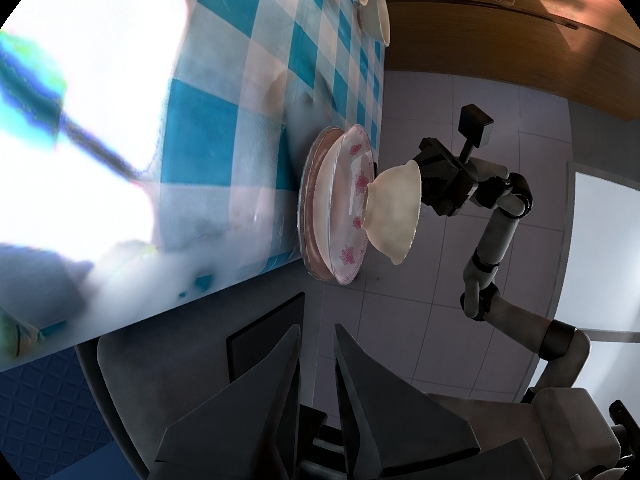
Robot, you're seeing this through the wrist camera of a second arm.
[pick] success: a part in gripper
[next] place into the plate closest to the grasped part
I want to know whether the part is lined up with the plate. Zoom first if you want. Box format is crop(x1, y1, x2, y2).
crop(160, 30, 490, 360)
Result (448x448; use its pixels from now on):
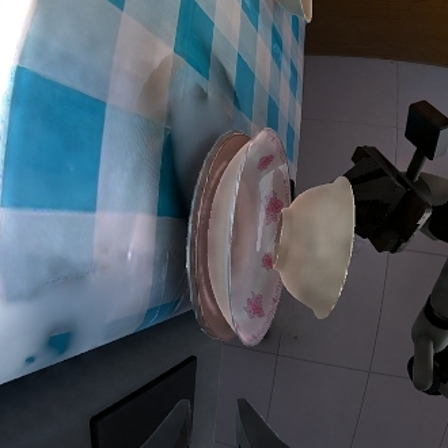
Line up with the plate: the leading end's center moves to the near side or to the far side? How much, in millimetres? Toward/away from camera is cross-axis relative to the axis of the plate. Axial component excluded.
Can't tell exactly from this view: probably between 4.0 mm to the near side and 15.0 mm to the far side. A closer look or another angle would help.
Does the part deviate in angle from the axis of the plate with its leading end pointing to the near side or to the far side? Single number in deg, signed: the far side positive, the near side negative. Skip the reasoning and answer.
-19
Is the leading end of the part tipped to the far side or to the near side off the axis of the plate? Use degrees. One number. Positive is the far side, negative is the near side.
-19
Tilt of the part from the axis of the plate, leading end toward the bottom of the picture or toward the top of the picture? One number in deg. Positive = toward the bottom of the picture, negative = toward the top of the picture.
-3
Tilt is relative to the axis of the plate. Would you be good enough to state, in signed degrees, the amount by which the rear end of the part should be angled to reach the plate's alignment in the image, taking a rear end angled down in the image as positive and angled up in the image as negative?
-3°
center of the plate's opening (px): [268, 236]
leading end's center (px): [277, 238]
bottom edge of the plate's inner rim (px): [257, 338]
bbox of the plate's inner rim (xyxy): [230, 130, 290, 340]
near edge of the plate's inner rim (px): [231, 232]
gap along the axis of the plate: 10.5 mm
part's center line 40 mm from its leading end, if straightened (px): [328, 244]
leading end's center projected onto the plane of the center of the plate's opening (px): [265, 237]
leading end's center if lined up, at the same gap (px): [280, 237]
